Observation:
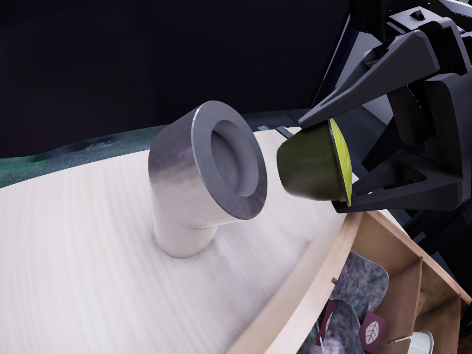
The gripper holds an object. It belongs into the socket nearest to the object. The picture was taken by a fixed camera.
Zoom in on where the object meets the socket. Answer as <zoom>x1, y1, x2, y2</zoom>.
<zoom>180, 10, 430, 260</zoom>
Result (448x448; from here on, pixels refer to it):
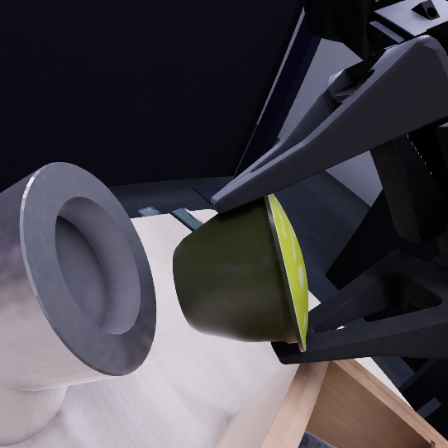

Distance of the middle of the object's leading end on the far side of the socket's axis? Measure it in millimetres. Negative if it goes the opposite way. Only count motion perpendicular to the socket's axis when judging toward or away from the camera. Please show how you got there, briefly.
Leading end at (187, 288), socket at (103, 263)
Gap along the axis ≈ 17.8 mm
Pushed straight in, it lands at (141, 302)
Its miss has a component of 23.9 px to the far side
Scale that way ≈ 1.4 px/mm
Offset = 23.9 / 1.4 = 17.1 mm
=> 17.1

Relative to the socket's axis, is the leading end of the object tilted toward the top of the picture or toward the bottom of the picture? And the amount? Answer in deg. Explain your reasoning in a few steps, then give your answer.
Leading end at (187, 288)
30 mm back along its center line: (274, 268)
If it were straight, that would be at (272, 262)
The difference has a component of 6.3 px toward the bottom of the picture
At about 3.23 px/mm, that's 6.3 / 3.23 = 2.0 mm
Its rear end leans asin(2.0 / 30) = 4° that way, so its leading end points toward the top of the picture
=> 4° up
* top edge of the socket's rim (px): (80, 196)
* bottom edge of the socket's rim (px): (126, 331)
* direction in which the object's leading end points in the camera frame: [-0.83, 0.20, 0.51]
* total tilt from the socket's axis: 4°
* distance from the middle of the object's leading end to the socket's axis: 23.7 mm
